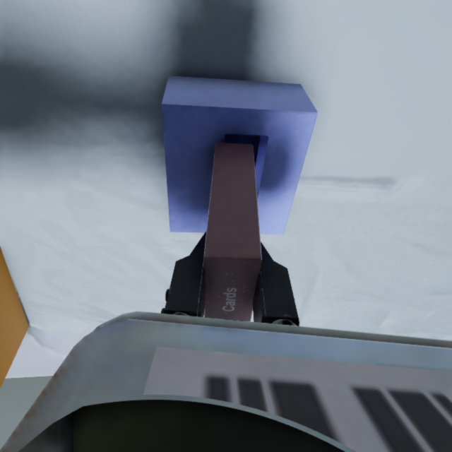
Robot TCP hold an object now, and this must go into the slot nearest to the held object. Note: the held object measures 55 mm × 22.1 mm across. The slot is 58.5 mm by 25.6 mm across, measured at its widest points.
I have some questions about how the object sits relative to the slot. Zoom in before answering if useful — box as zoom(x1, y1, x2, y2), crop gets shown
zoom(130, 70, 400, 340)
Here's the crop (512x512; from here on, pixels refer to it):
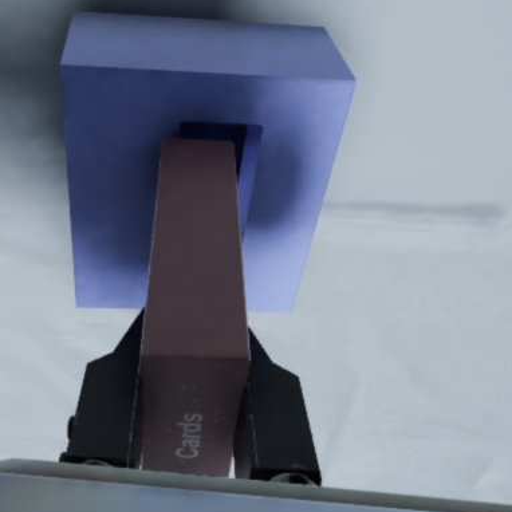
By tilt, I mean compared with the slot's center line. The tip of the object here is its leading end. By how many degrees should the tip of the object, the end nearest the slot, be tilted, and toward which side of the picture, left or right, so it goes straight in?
4° to the left
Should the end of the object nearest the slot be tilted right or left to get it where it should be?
left
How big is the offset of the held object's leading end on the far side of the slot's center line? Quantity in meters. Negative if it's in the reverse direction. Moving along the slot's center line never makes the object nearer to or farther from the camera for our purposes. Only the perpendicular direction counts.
0.002
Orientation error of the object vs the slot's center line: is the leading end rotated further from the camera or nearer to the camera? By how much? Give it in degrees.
1° further
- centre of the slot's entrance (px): (211, 203)
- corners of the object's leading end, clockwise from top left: (162, 136), (234, 140), (218, 275), (159, 272)
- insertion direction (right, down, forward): [-0.04, -0.69, 0.73]
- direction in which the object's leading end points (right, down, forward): [0.03, -0.68, 0.73]
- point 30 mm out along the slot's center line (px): (219, 260)
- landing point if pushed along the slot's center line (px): (193, 210)
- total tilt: 4°
